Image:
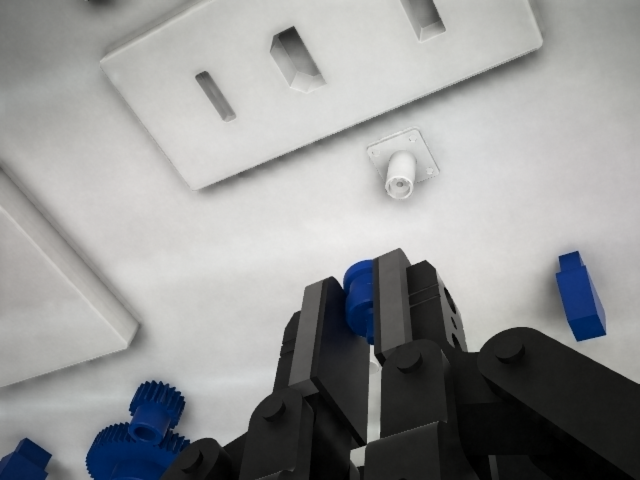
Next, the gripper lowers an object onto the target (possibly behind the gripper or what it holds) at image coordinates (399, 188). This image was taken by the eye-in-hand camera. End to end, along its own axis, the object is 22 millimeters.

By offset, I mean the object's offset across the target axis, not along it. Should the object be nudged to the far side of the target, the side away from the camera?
No
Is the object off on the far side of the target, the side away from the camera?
Yes
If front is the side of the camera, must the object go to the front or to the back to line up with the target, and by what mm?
To the front, 3.9 mm.
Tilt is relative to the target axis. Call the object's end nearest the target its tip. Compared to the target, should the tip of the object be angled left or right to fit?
Right.
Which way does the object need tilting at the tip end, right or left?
Right
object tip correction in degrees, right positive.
8
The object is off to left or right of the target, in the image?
Left
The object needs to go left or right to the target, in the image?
Right
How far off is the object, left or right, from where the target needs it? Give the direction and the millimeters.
3.8 mm left
